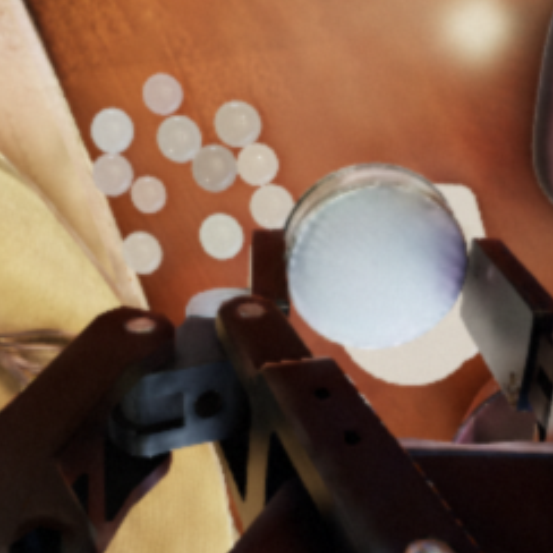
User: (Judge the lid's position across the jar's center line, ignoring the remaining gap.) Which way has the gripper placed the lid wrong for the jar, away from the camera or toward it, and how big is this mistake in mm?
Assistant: Toward the camera, 18.6 mm.
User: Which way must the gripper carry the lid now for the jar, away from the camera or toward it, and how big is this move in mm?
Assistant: Away from the camera, 18.6 mm.
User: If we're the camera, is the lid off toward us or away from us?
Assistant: toward us
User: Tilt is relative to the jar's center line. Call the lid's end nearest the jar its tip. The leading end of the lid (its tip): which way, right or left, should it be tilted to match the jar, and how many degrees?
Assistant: Right, 17.7°
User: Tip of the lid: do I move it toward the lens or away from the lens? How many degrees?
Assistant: Away from the lens, 8.0°
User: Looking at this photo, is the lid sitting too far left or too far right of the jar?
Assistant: It's sitting too far left.
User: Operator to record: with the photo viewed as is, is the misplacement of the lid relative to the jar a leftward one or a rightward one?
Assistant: Leftward
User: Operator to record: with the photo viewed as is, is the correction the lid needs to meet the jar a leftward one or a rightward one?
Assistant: Rightward
